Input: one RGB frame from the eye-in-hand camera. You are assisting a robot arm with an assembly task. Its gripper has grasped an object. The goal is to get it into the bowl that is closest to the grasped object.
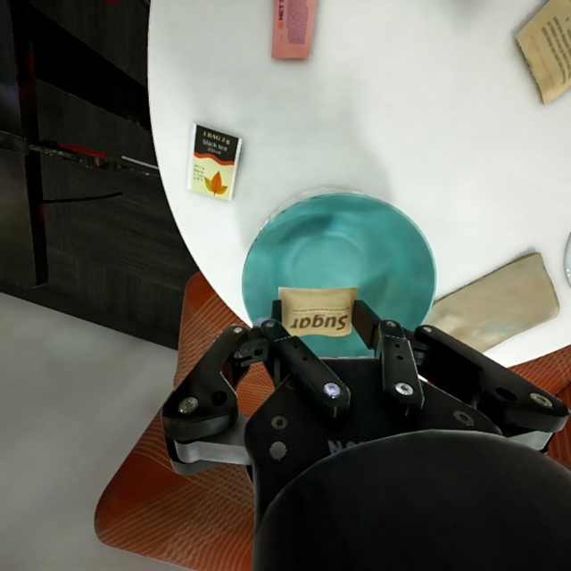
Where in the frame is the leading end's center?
[316, 314]
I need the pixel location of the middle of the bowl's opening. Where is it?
[334, 296]
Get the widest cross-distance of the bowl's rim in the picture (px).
191 px
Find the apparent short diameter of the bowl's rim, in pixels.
172 px
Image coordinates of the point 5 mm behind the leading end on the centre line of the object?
[317, 317]
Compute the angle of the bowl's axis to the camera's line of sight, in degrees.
26°
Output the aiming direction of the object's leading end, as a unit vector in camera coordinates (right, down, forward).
[-0.03, -0.35, 0.94]
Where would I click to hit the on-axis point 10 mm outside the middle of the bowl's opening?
[335, 300]
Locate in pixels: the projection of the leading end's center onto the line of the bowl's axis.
[337, 306]
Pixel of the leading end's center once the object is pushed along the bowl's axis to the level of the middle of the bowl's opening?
[315, 303]
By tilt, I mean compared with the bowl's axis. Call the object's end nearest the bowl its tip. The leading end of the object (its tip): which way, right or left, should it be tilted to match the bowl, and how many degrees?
Right, 8°
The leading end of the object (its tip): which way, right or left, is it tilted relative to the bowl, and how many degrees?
Left, 8°
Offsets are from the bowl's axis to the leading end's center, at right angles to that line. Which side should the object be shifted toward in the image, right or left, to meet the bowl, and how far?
Right, 17.7 mm
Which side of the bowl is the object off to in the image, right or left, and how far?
Left, 17.7 mm
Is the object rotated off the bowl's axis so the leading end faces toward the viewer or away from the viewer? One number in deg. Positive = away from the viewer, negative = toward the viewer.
0
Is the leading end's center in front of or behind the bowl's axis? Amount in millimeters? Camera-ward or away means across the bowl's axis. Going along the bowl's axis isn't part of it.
behind, 4.5 mm
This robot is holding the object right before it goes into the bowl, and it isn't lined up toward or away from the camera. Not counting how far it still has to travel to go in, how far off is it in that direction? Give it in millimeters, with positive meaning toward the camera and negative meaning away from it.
-4.5 mm
